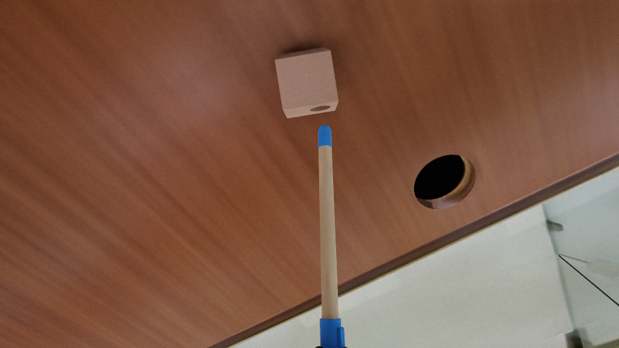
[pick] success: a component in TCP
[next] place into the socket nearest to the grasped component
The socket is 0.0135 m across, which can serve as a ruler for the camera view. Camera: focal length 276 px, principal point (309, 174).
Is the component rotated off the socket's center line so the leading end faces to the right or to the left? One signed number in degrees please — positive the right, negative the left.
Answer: 6
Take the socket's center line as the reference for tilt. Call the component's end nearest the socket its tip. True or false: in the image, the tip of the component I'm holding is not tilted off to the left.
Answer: True
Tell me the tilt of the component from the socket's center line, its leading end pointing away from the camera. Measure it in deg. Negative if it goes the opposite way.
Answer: 26
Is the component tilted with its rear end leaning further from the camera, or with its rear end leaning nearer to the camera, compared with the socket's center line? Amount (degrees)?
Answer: 26° nearer
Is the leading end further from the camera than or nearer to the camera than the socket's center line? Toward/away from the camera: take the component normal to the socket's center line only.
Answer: Nearer
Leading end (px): (324, 127)
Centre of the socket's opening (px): (320, 108)
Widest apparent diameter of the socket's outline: 21 px
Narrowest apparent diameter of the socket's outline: 4 px
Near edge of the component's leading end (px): (324, 124)
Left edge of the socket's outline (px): (309, 110)
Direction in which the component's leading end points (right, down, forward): [0.00, -0.91, 0.41]
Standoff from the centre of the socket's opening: 14 mm
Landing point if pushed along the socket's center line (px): (320, 105)
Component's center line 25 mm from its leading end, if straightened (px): (330, 168)
